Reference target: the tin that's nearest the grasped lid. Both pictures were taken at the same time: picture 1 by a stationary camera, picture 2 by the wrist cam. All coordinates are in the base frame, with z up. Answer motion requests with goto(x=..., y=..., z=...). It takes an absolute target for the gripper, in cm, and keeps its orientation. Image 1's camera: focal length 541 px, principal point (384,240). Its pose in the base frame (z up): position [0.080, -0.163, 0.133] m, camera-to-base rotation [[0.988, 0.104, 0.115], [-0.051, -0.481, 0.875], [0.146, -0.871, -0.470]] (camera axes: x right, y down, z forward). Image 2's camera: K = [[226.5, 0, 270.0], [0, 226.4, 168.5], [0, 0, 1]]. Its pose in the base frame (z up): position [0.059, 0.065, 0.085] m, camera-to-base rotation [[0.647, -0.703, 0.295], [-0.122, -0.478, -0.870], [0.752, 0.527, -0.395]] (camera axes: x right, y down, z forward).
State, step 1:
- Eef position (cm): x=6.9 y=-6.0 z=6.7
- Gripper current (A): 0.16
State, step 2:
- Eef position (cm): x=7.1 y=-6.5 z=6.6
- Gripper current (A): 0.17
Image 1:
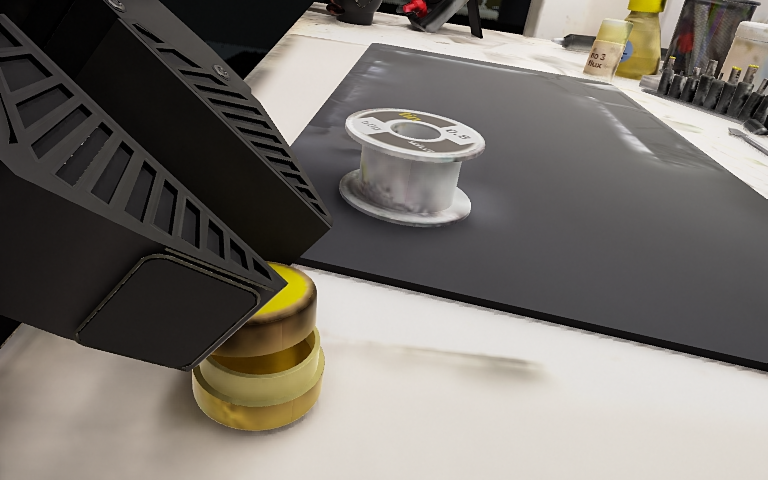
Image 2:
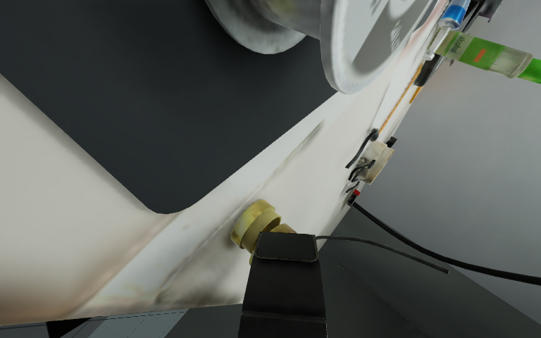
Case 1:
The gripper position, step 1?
x=6.9 y=-6.0 z=6.7
